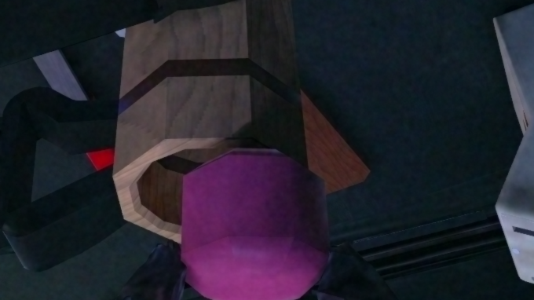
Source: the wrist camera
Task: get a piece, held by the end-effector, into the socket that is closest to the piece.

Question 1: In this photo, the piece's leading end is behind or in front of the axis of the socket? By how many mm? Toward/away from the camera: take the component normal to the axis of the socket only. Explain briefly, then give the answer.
Leading end at [250, 172], socket at [212, 196]
Gap along the axis ≈ 5.2 mm
Pushed straight in, it lands at [250, 151]
Its miss has a component of 43.4 px toward the viewer
Scale that way ≈ 2.67 px/mm
Offset = 43.4 / 2.67 = 16.3 mm
Answer: In front, 16.3 mm

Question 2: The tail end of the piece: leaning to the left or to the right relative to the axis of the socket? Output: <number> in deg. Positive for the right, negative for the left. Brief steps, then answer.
Leading end at [250, 172]
20 mm back along its center line: [253, 265]
If it were straight, that would be at [254, 261]
The difference has a component of 1.0 px to the left
At about 5.39 px/mm, that's 1.0 / 5.39 = 0.2 mm
Its tail end leans asin(0.2 / 20) = 1° that way, so its leading end points to the right
Answer: -1

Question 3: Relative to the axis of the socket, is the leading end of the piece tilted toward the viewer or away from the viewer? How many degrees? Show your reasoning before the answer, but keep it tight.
If it were straight, the piece would be seen about 55° from end-on
It's seen about 60° from end-on
Its tail end leans 60 - 55 = 5° away from the viewer, so its leading end points toward the viewer
Answer: Toward, 5°
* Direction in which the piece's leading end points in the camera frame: [-0.01, -0.88, 0.47]
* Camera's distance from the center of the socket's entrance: 15.4 cm
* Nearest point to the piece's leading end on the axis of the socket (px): [212, 215]
